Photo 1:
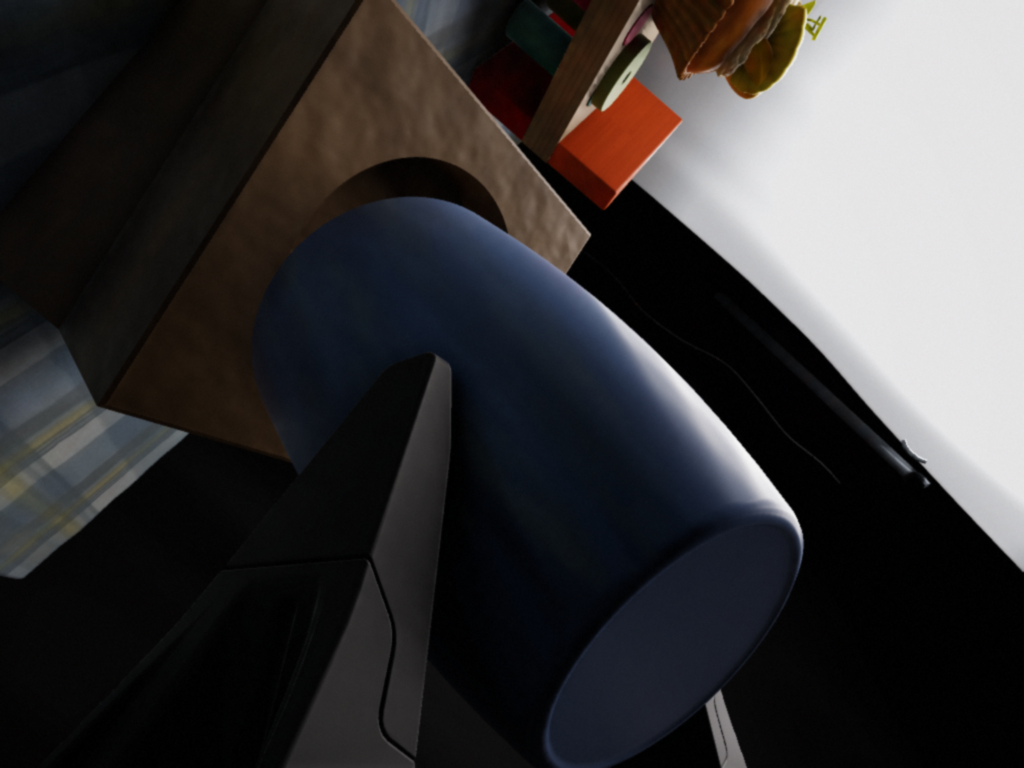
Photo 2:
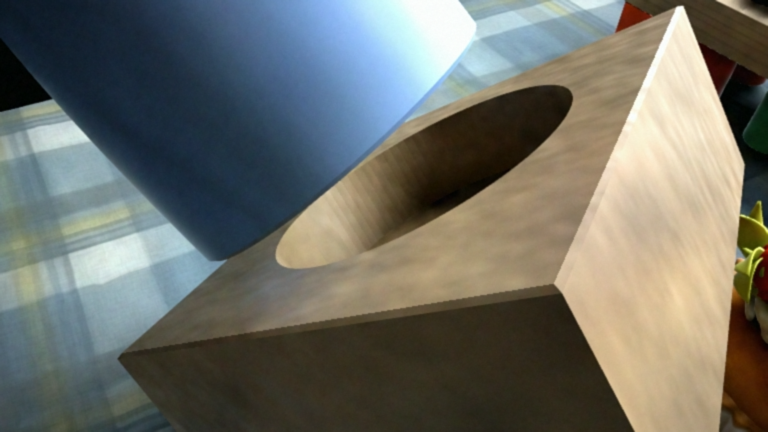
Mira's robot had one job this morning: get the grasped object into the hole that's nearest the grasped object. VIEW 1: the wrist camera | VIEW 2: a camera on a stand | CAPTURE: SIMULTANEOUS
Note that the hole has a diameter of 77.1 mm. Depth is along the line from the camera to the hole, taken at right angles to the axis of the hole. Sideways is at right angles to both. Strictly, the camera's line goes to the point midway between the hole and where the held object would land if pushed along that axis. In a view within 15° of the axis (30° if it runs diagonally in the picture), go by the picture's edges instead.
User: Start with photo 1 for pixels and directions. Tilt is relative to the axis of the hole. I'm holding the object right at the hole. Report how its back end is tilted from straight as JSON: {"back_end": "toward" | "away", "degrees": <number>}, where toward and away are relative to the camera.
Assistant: {"back_end": "toward", "degrees": 8}
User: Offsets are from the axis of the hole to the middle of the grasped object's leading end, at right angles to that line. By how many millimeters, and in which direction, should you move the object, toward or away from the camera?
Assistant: 5.9 mm away from the camera
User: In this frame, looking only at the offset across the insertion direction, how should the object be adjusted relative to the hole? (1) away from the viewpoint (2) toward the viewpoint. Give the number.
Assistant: 1
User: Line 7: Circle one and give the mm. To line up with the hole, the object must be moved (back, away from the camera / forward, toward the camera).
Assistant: Back, away from the camera, 5.9 mm
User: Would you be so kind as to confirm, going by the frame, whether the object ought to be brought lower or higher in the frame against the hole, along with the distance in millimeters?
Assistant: Higher, 11.2 mm
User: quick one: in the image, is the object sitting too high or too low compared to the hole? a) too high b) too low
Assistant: b
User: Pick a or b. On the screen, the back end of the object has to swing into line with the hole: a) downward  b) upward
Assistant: b
